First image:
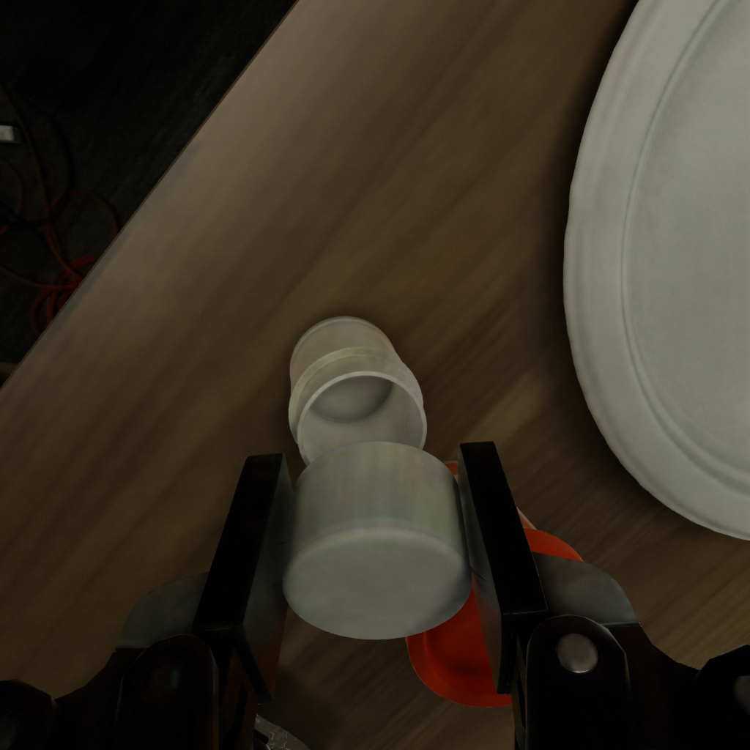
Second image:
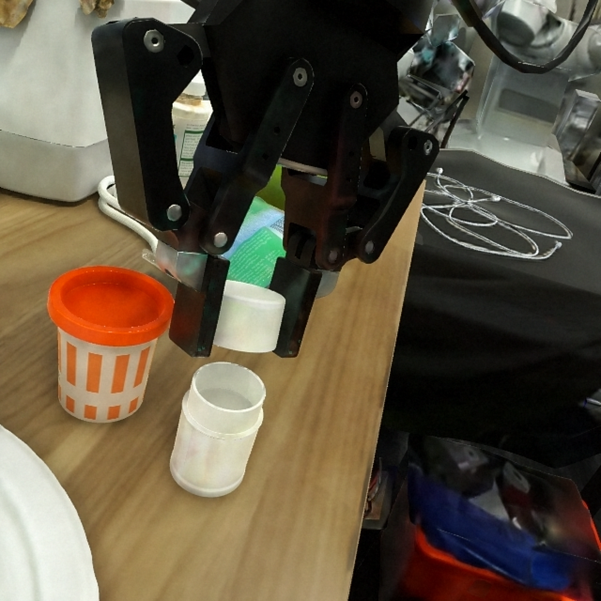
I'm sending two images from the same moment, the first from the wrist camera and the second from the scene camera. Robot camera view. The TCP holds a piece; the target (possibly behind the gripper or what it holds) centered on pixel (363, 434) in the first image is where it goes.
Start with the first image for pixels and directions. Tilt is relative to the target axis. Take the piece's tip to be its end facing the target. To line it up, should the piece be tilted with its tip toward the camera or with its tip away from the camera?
Tilt it 16° with its tip away from the camera.
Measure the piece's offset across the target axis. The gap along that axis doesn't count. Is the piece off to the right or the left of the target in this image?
The left
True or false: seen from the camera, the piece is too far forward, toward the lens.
False
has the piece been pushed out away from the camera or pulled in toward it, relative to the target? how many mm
pushed out away from the camera, 5.3 mm
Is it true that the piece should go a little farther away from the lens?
No
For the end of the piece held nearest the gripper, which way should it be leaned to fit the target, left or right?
right
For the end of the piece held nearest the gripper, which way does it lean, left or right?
left
